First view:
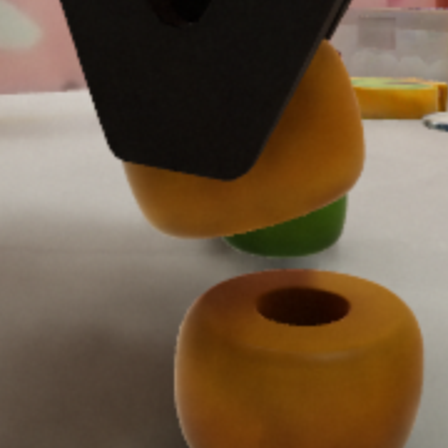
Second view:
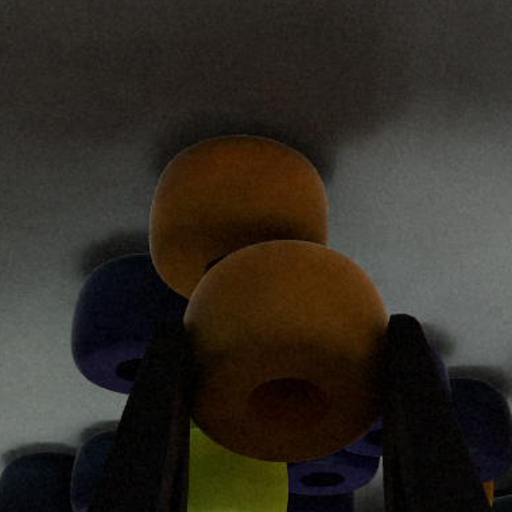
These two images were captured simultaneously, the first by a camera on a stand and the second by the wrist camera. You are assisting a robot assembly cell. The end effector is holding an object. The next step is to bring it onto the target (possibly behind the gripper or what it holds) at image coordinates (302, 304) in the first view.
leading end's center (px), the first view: [260, 208]
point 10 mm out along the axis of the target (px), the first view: [306, 219]
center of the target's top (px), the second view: [237, 274]
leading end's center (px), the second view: [285, 301]
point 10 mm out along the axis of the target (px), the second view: [235, 333]
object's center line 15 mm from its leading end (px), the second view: [286, 384]
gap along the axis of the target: 8.6 mm
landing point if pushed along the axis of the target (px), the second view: [286, 250]
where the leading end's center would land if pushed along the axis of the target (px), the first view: [258, 274]

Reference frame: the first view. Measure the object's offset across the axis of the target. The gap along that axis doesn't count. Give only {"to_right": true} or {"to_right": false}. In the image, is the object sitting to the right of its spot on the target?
{"to_right": false}

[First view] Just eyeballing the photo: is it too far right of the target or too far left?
It's too far left.

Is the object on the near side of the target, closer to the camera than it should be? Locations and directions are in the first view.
No

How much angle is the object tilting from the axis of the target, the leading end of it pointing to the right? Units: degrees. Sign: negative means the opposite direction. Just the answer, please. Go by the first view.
16

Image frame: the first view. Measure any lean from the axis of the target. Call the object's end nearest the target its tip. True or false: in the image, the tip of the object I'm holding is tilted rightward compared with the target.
True

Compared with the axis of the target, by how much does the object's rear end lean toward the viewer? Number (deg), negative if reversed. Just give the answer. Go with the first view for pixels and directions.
-4

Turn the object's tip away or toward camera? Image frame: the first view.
away
